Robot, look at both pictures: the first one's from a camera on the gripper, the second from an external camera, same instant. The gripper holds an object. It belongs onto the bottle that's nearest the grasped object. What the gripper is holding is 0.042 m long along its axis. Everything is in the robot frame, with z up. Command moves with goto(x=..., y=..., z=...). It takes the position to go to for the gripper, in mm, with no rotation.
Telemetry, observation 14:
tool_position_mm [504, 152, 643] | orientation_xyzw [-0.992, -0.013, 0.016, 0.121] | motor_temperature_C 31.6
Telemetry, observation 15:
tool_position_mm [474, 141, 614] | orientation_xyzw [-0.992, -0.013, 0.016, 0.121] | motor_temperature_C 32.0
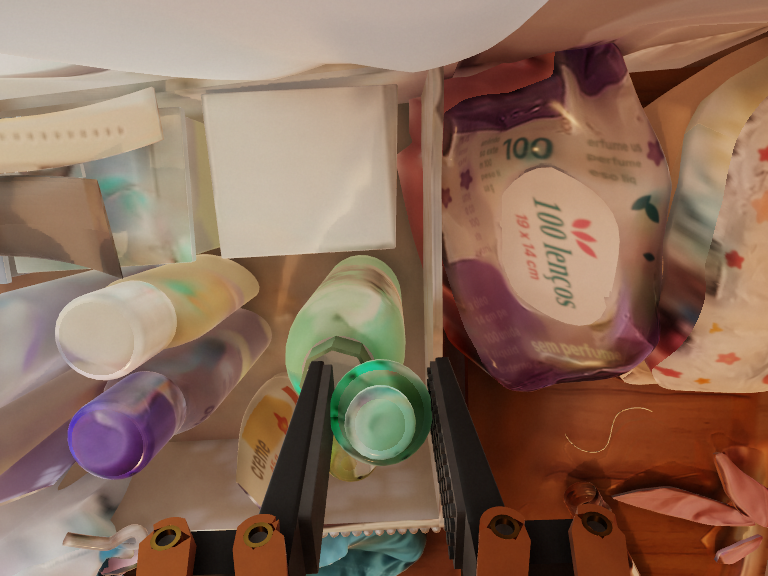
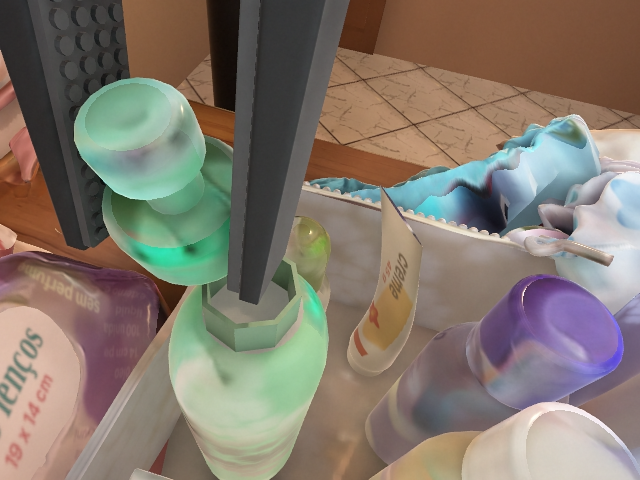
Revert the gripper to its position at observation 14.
goto(x=504, y=152, z=643)

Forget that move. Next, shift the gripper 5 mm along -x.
goto(x=469, y=141, z=614)

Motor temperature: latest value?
32.0 C
